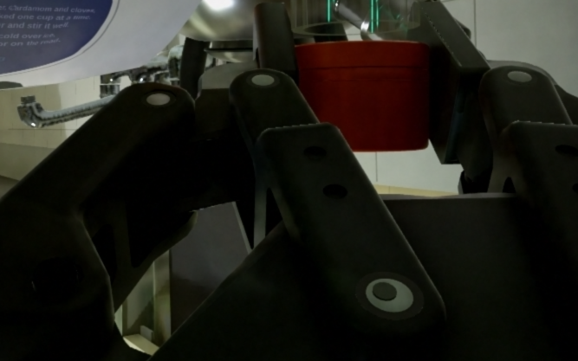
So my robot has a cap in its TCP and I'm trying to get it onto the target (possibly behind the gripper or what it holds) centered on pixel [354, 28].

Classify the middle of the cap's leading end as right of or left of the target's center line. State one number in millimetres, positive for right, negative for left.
-0.1

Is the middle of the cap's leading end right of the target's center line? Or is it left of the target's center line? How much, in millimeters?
left, 0.1 mm

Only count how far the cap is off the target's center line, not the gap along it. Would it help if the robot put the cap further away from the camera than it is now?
No

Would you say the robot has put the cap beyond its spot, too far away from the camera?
Yes
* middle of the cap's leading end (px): x=354, y=47
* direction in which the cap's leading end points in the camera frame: [-0.01, -1.00, -0.01]
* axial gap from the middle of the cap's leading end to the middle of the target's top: 3.1 mm
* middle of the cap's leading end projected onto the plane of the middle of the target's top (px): x=353, y=33
